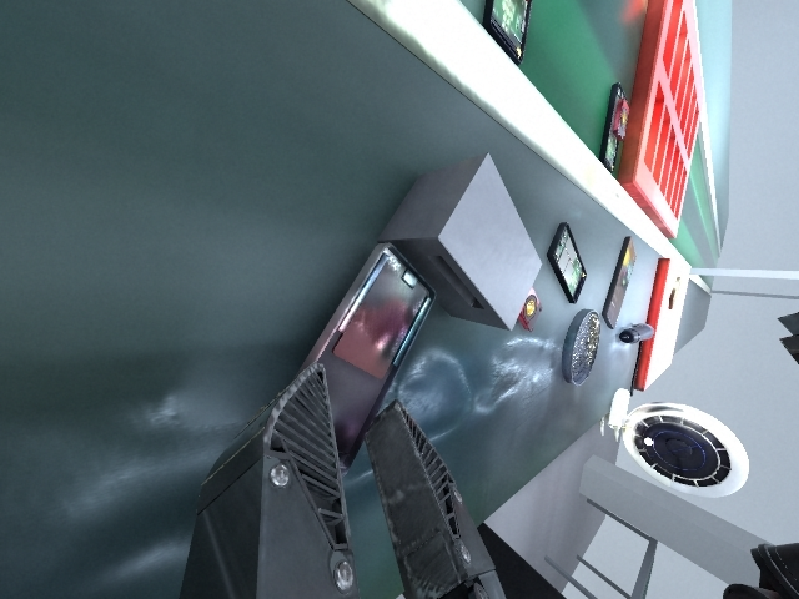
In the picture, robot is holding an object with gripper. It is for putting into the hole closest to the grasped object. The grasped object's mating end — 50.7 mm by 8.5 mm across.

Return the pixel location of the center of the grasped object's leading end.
[411, 268]
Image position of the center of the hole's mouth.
[457, 284]
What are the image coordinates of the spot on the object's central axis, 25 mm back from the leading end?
[390, 305]
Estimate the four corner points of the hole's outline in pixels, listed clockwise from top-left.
[425, 255], [440, 255], [485, 309], [470, 306]
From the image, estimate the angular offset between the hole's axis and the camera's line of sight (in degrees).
67
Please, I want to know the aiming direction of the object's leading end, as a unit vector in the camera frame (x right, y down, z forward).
[0.47, -0.84, 0.27]
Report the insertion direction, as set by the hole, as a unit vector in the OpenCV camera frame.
[0.50, -0.83, 0.25]
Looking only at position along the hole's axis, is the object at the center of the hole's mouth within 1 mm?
no
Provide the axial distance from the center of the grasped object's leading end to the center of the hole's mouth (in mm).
6
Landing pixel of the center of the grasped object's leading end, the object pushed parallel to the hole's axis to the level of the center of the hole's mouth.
[416, 259]
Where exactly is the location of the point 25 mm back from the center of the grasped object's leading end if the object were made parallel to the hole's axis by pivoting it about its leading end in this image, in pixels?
[389, 305]
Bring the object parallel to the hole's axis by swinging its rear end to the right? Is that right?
no
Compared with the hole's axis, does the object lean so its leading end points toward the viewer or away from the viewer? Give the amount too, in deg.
1 deg away
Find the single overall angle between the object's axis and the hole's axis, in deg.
2
